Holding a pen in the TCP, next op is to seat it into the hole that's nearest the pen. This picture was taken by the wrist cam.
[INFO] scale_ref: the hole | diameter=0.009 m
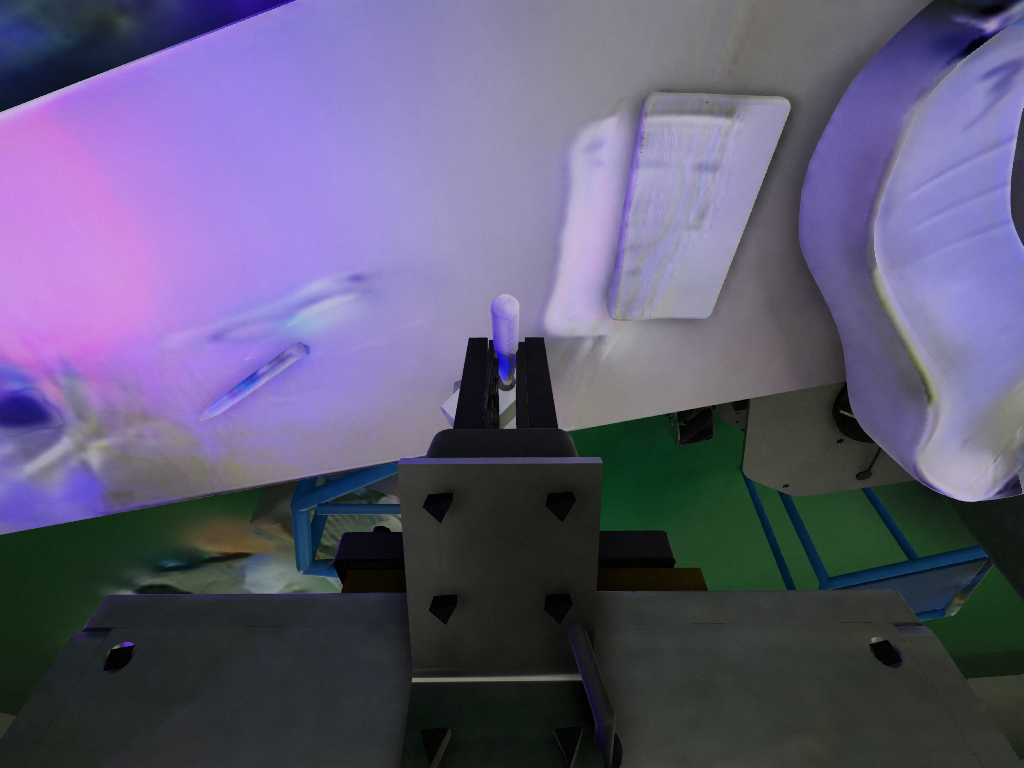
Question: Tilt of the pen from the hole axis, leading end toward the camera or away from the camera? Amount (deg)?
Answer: toward, 4°
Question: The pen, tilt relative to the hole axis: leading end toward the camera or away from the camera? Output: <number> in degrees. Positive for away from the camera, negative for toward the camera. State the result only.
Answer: -4
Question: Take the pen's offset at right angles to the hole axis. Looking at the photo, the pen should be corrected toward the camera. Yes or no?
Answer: No
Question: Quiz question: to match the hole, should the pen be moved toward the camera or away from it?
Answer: Away from it
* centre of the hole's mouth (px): x=505, y=381
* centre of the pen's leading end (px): x=507, y=382
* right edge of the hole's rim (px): x=515, y=382
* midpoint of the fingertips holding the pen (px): x=506, y=372
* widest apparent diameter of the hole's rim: 20 px
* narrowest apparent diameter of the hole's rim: 19 px
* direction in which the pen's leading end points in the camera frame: [0.00, 0.34, 0.94]
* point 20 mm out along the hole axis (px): x=506, y=368
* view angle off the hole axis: 16°
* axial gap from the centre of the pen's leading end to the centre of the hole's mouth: 24 mm
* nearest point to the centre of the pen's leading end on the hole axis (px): x=506, y=365
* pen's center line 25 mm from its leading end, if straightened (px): x=507, y=362
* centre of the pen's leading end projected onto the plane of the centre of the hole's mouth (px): x=506, y=397
